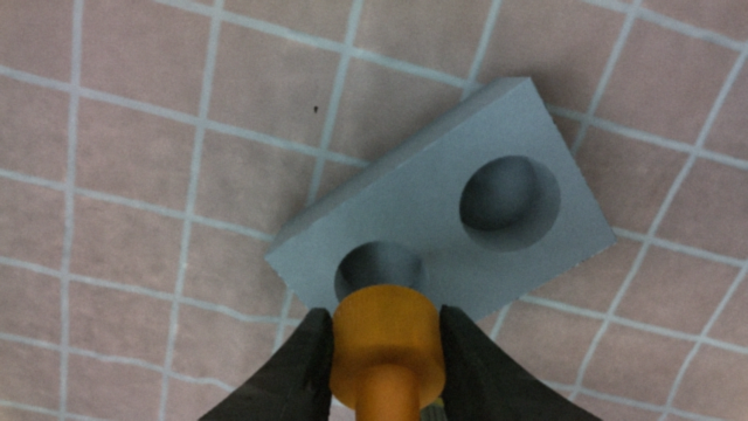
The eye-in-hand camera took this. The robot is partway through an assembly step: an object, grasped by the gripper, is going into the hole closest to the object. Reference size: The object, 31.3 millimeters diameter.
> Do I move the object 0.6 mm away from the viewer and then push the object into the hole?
No. That move goes the wrong way. Swing the object's tail end 13.5° toward the viewer, pivoting on its leading end. Shift the object 0.6 mm toward the viewer. Then slide it straight in.
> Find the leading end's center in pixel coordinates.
(385, 324)
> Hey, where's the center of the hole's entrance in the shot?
(381, 284)
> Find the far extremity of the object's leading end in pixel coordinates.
(387, 359)
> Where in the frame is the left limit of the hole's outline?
(334, 287)
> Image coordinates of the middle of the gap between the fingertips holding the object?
(385, 334)
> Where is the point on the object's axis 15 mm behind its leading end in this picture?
(387, 368)
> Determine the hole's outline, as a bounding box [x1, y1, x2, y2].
[334, 240, 429, 325]
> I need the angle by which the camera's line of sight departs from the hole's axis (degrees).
28.7
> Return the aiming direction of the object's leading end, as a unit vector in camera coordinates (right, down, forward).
[0.00, -0.52, 0.85]
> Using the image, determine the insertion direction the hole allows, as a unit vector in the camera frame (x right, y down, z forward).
[-0.01, -0.31, 0.95]
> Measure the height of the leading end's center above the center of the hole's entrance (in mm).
22.3
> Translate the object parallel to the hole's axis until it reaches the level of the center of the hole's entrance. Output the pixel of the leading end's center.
(383, 286)
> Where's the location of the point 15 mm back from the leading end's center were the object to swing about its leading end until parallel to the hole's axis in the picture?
(387, 358)
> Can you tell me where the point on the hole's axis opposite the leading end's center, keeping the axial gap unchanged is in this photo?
(383, 322)
